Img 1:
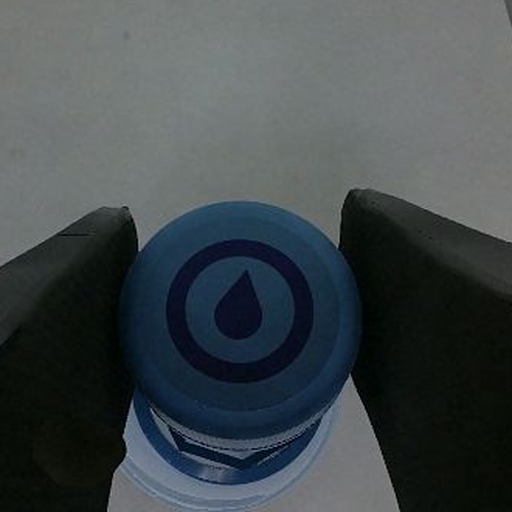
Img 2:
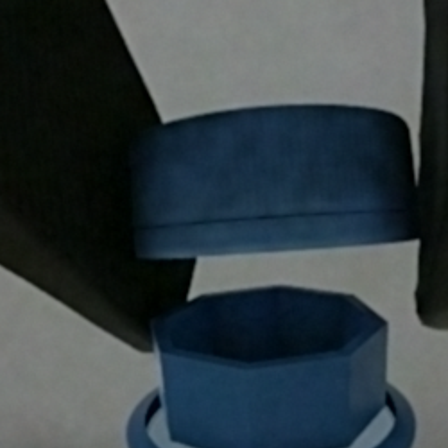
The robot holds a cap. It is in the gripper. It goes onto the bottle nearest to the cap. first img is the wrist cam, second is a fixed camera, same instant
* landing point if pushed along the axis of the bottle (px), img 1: [237, 336]
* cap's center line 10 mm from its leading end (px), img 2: [271, 155]
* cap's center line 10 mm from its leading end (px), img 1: [239, 315]
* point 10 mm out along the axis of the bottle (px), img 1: [238, 379]
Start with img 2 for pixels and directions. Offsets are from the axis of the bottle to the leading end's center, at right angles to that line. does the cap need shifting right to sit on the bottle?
no
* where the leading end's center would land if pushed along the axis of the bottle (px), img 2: [281, 300]
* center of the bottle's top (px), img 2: [265, 318]
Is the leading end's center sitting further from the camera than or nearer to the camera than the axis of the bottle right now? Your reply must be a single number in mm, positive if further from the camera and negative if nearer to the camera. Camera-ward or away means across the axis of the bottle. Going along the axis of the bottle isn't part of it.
5.9
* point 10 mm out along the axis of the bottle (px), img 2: [259, 225]
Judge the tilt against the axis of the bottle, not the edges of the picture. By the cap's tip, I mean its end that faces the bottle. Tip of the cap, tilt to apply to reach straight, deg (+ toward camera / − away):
-11°
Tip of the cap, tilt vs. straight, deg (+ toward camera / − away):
11°
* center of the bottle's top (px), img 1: [234, 378]
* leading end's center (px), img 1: [239, 334]
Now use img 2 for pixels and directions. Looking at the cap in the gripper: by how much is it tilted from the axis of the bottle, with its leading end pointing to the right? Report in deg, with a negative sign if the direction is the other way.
1
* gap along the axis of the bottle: 6.5 mm
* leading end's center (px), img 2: [278, 245]
